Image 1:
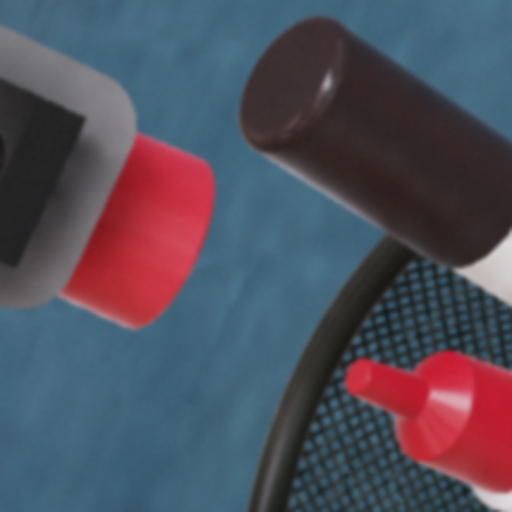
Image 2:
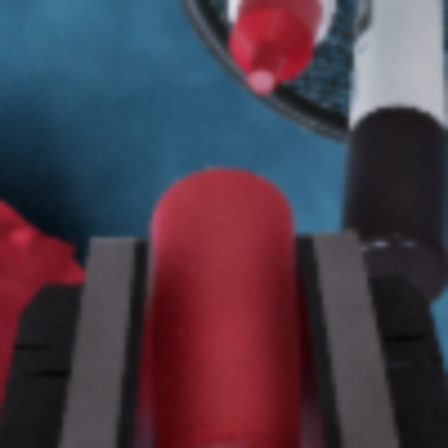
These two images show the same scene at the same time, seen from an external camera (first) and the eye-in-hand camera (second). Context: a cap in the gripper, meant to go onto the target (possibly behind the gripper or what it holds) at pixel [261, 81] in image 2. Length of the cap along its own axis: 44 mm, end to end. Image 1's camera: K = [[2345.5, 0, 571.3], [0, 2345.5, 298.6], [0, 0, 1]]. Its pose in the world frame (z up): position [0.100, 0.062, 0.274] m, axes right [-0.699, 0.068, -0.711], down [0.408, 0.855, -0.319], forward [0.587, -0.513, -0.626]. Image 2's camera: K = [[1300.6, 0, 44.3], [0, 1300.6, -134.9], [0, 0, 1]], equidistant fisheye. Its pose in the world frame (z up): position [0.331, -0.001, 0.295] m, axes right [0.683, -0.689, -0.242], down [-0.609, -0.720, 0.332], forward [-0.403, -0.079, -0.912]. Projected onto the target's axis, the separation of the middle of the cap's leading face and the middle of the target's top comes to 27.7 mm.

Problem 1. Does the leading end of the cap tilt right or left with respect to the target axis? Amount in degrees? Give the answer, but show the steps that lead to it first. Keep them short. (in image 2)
Leading end at x=222, y=225
30 mm back along its center line: x=226, y=391
If it were straight, that would be at x=184, y=387
The difference has a component of 41.9 px right
At about 9.57 px/mm, that's 41.9 / 9.57 = 4.4 mm
Its rear end leans asin(4.4 / 30) = 8° that way, so its leading end points left
So: left, 8°

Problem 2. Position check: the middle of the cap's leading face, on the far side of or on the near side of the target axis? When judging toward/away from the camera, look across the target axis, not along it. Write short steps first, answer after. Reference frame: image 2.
Image 2: leading end at x=222, y=225, target at x=261, y=81
Image 1: leading end at x=166, y=244, target at x=356, y=375
Let g be the gap along the axis, d the offset away from image 2's camera, and s the offset to the right in image 2
s ≈ -1.2 mm
In image 2 it looks 18.5 mm out along the axis: 0.49 g + 0.87 d + 0.01 s = 18.5
In image 1 it looks 21.4 mm out along the axis: 0.82 g - 0.14 d + 0.55 s = 21.4
Solving: g = 27.9 mm, d = 5.6 mm
So: far side

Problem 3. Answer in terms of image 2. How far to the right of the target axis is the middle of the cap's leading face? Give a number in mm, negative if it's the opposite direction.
-1.2
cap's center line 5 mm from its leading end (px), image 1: x=120, y=224
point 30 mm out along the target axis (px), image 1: x=114, y=281
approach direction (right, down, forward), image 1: [0.71, 0.32, 0.63]
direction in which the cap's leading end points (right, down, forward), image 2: [0.10, -0.35, 0.93]
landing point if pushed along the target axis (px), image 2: x=246, y=113
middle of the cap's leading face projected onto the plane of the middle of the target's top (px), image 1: x=387, y=334

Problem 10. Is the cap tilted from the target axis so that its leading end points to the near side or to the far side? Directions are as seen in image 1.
near side

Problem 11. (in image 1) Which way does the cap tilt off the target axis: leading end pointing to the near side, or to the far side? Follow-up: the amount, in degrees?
near side, 8°
